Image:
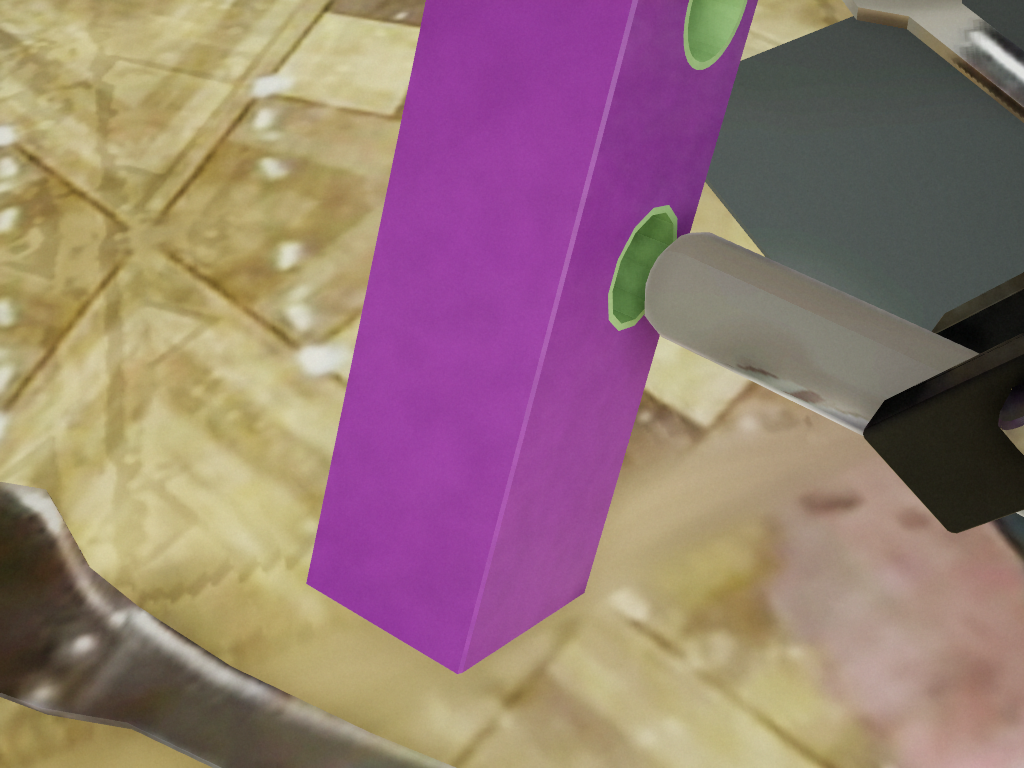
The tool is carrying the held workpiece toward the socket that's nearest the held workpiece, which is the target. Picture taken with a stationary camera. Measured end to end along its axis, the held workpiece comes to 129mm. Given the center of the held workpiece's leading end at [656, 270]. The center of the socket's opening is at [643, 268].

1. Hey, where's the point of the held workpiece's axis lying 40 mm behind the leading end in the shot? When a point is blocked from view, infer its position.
[863, 370]
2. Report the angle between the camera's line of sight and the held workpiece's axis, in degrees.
70 degrees
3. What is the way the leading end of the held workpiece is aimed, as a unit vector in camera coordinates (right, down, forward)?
[-0.81, -0.44, 0.39]
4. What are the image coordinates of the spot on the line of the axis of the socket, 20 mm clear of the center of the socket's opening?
[744, 309]
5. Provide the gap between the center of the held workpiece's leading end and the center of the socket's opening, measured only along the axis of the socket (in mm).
2.3 mm
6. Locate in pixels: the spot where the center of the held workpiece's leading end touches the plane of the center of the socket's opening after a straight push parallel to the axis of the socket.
[645, 265]
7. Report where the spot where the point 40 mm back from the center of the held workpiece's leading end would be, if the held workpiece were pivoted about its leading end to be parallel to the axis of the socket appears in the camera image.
[867, 356]
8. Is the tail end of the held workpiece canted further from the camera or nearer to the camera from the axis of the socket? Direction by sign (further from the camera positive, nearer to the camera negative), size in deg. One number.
2
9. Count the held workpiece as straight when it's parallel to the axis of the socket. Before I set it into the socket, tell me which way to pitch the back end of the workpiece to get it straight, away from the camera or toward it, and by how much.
Toward the camera by 2°
